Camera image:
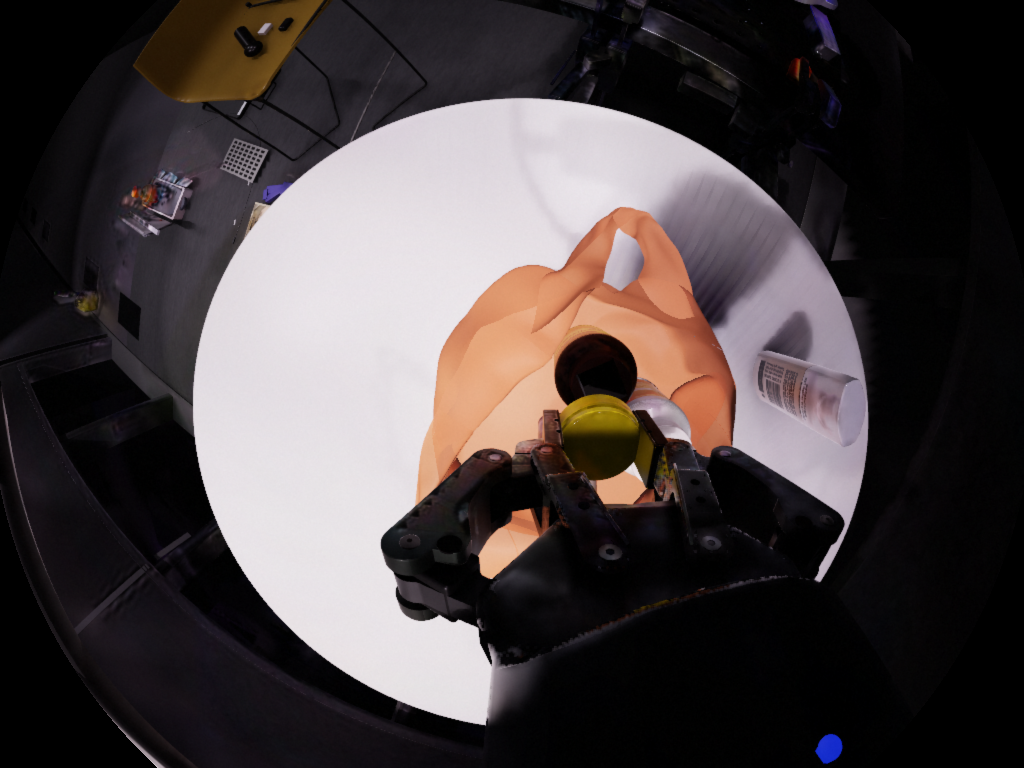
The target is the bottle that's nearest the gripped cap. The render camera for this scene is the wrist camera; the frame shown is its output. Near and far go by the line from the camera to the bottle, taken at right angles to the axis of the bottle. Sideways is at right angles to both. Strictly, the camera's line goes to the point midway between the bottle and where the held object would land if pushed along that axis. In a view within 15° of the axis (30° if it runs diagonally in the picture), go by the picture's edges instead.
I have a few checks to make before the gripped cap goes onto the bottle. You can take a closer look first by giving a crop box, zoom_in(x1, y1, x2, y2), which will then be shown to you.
zoom_in(530, 310, 710, 490)
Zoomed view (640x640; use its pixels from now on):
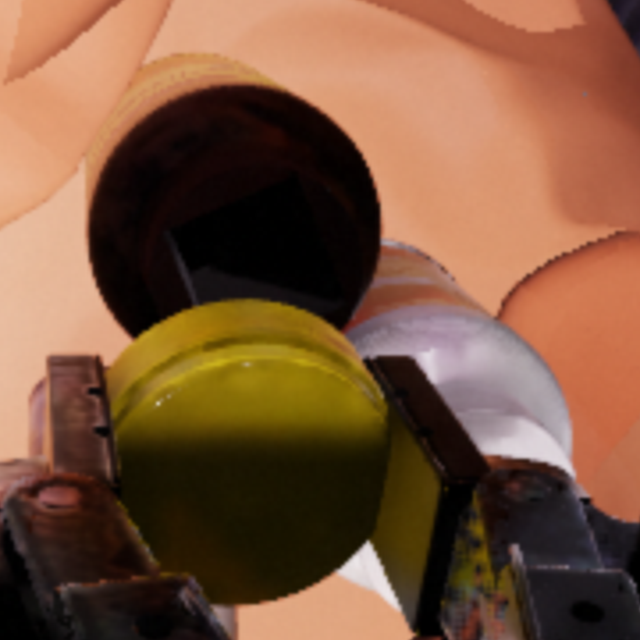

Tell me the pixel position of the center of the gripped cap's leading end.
[232, 432]

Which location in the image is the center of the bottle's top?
[257, 272]

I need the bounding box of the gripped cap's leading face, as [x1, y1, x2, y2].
[86, 300, 375, 549]

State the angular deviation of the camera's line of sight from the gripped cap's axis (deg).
34

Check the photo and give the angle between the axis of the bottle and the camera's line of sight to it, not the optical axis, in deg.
16

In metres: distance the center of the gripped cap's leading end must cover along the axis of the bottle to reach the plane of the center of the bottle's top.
0.018 m

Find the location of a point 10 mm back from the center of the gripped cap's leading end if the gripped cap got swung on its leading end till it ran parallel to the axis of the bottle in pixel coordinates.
[241, 459]

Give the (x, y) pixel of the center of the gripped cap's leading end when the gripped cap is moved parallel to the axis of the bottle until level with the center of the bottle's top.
[218, 388]

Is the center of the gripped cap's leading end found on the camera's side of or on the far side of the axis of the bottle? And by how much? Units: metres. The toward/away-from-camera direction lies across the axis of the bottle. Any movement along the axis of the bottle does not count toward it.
0.014 m to the far side

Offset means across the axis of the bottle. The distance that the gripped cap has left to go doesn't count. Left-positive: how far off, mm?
12 mm

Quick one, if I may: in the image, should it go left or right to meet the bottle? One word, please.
right

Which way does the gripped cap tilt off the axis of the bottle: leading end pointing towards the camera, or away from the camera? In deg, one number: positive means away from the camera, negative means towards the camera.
-12

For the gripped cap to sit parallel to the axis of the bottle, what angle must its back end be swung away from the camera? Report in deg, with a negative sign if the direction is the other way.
-12
